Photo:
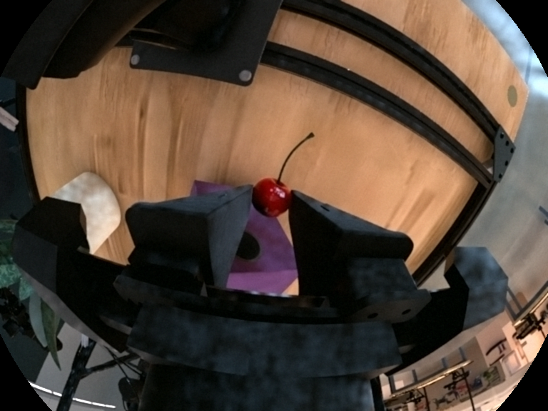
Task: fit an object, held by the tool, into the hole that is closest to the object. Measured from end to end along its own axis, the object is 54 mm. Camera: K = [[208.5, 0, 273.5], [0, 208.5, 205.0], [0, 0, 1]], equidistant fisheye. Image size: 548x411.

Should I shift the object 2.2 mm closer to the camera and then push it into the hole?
Not yet. That move goes the wrong way. Tilt the object's rear end 8 degrees closer to the camera, pivoting on its leading end. Shift the object 2.2 mm farther from the camera. Then guide it straight in.
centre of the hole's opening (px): [244, 244]
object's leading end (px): [263, 212]
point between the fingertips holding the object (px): [271, 191]
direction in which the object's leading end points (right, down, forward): [-0.47, 0.81, 0.35]
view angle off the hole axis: 48 degrees
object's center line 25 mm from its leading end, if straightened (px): [282, 177]
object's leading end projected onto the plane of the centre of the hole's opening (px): [243, 246]
